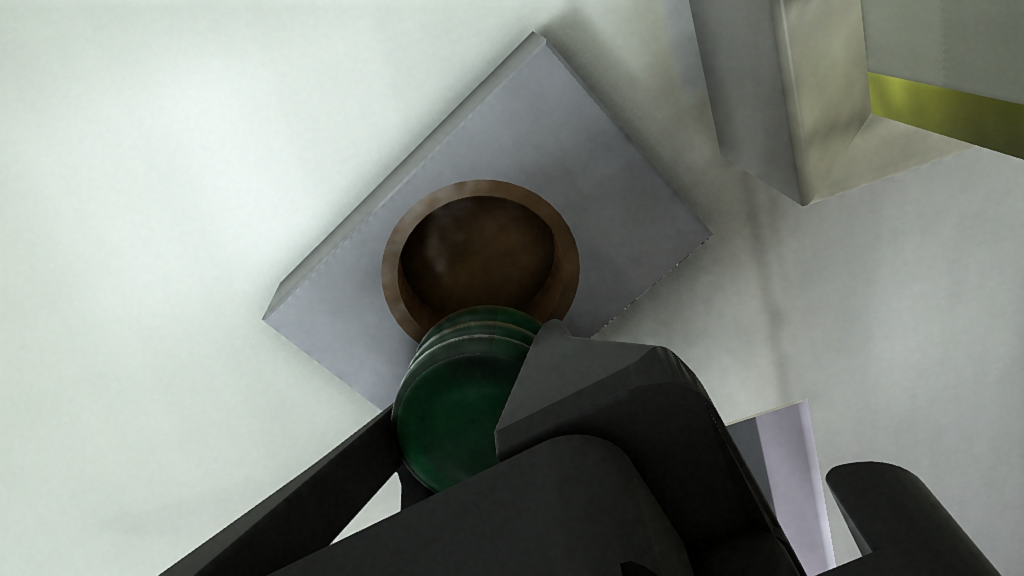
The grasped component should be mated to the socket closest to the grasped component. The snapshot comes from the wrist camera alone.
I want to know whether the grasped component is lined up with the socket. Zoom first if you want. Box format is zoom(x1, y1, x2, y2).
zoom(280, 96, 760, 576)
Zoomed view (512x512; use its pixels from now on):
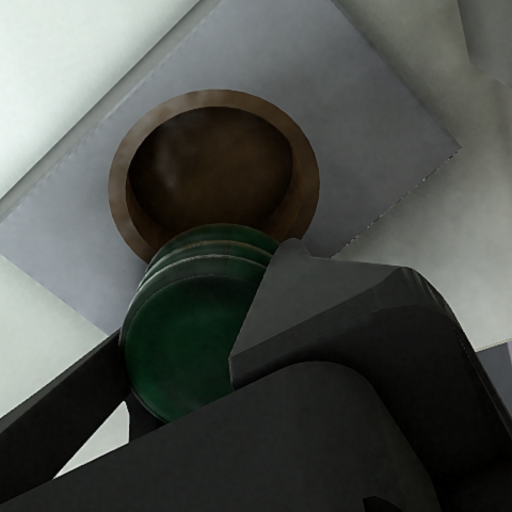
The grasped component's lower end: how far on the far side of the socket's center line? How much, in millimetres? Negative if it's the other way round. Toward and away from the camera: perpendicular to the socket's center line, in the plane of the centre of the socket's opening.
21.1
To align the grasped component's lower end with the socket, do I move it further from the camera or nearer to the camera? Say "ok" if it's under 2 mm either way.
nearer
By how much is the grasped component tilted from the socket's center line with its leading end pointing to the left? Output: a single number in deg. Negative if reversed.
-8.0
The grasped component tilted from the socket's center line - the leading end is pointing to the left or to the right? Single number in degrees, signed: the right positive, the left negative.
8.0
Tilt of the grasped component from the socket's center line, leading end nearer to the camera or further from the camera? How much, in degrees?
6.1° further
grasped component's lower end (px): (225, 300)
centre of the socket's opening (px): (215, 192)
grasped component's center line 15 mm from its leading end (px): (219, 337)
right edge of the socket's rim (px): (303, 178)
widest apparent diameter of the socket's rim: 178 px
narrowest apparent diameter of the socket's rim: 162 px
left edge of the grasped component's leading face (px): (142, 308)
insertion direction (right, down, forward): [-0.11, -0.42, 0.90]
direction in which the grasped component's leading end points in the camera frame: [0.05, -0.34, 0.94]
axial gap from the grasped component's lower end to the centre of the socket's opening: 7.0 mm
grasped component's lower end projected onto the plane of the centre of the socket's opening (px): (222, 282)
